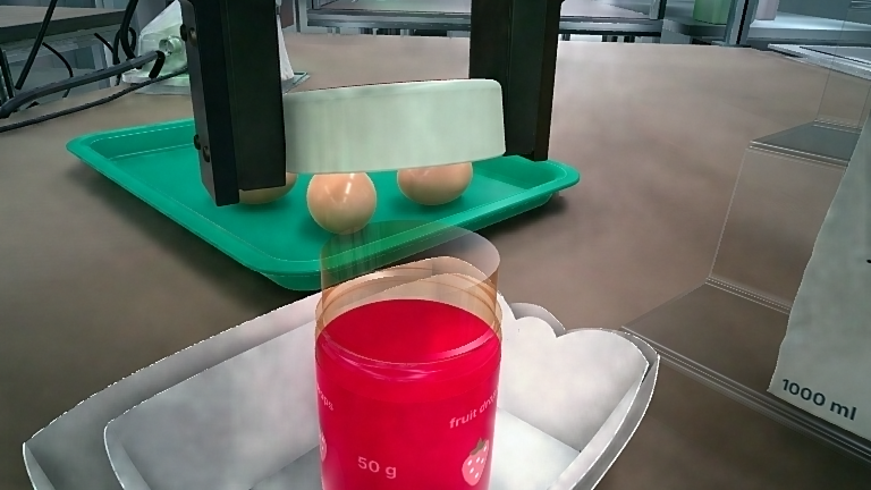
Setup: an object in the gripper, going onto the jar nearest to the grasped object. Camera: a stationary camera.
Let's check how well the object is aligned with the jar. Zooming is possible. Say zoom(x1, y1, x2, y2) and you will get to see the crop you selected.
zoom(160, 0, 570, 410)
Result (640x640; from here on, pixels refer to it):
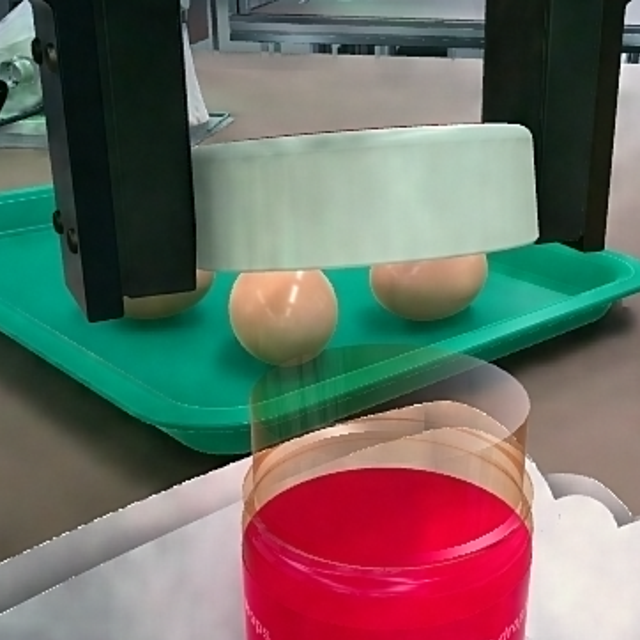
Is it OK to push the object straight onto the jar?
Not yet. Tilt the object's top 5.2° to the right and 12.2° nearer to the camera, pivoting on its leading end. Move the object 4.1 mm to the right and 1.6 mm nearer to the camera. Then guide it straight on.
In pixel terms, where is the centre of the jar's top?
(390, 394)
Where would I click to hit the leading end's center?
(366, 251)
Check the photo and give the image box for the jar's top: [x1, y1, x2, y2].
[249, 342, 529, 462]
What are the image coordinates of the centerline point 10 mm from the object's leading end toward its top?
(360, 187)
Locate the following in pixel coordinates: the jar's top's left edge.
(248, 393)
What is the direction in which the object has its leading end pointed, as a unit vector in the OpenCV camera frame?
[0.07, 0.97, 0.21]
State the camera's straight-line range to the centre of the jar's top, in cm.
16.6 cm
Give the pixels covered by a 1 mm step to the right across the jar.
5.9
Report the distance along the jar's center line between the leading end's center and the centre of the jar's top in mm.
24.6 mm
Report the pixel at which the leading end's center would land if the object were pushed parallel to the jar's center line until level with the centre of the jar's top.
(366, 390)
